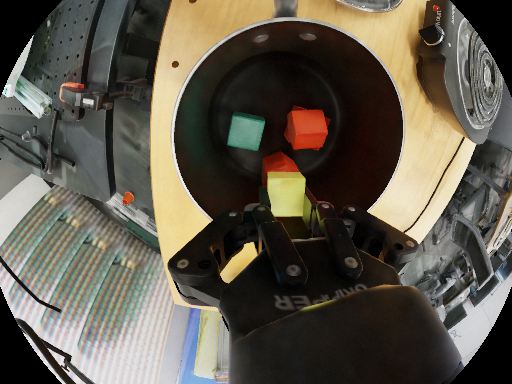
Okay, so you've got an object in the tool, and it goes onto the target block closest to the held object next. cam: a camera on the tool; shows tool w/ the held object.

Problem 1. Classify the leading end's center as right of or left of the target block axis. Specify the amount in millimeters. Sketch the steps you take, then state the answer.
Leading end at (283, 188), target block at (282, 184)
Gap along the axis ≈ 13.1 mm
Pushed straight on, it lands at (281, 181)
Its miss has a component of 0.5 px left
Scale that way ≈ 0.99 px/mm
Offset = 0.5 / 0.99 = 0.5 mm
Final answer: Left, 0.5 mm

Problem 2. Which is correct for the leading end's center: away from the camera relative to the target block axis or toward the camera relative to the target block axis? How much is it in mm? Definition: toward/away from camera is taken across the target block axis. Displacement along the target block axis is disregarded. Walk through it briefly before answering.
Leading end at (283, 188), target block at (282, 184)
Gap along the axis ≈ 13.1 mm
Pushed straight on, it lands at (281, 181)
Its miss has a component of 2.3 px toward the camera
Scale that way ≈ 0.85 px/mm
Offset = 2.3 / 0.85 = 2.7 mm
Final answer: Toward, 2.7 mm

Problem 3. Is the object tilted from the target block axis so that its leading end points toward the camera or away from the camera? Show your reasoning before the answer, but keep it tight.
If it were straight, the object would be seen about 33° from end-on
It's seen about 16° from end-on
Its tail end leans 33 - 16 = 17° toward the camera, so its leading end points away from the camera
Final answer: Away

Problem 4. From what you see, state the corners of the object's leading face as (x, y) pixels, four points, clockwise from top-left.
(267, 171), (300, 171), (298, 204), (267, 205)

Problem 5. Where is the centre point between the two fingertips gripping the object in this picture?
(283, 195)

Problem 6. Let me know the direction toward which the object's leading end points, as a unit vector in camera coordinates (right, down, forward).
[0.06, -0.29, 0.96]

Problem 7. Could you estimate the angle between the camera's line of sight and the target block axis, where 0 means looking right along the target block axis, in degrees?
31 degrees

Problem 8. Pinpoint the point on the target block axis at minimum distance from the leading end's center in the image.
(284, 190)
